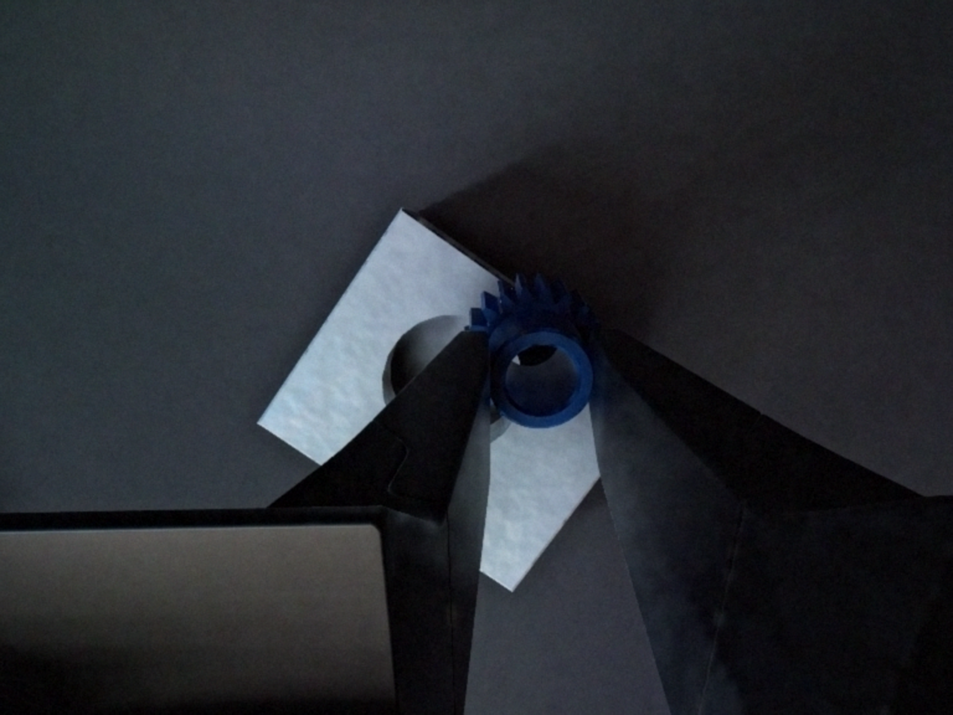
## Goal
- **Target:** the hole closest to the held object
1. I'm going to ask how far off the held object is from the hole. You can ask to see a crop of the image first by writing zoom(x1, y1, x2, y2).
zoom(250, 60, 790, 600)
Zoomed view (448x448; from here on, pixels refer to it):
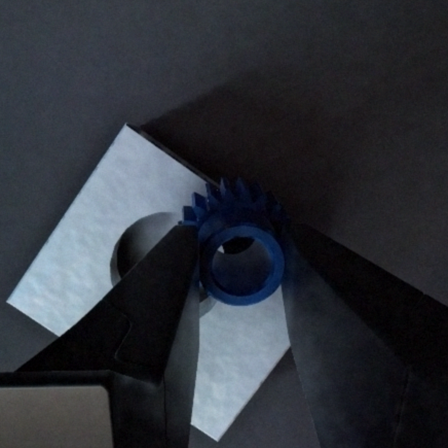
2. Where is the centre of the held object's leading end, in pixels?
(232, 230)
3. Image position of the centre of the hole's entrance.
(168, 270)
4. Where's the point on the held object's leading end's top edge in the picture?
(233, 176)
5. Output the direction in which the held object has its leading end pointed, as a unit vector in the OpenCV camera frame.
[-0.01, -0.33, 0.94]
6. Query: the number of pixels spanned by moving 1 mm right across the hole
4.7
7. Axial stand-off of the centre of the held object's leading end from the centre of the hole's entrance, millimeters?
Unclear when looking along the axis: about 0 to 11 mm. A look from the side would help.
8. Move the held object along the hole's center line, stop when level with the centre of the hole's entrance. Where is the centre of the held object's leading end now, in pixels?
(230, 227)
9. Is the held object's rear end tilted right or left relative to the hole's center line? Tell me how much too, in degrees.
right, 1 degree
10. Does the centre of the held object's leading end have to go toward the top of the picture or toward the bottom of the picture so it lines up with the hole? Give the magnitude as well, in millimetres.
down, 9.1 mm
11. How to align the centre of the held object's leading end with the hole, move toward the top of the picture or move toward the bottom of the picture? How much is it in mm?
down, 9.1 mm
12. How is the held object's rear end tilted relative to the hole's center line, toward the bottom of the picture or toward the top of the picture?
down
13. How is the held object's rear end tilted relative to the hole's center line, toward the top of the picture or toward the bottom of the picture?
down
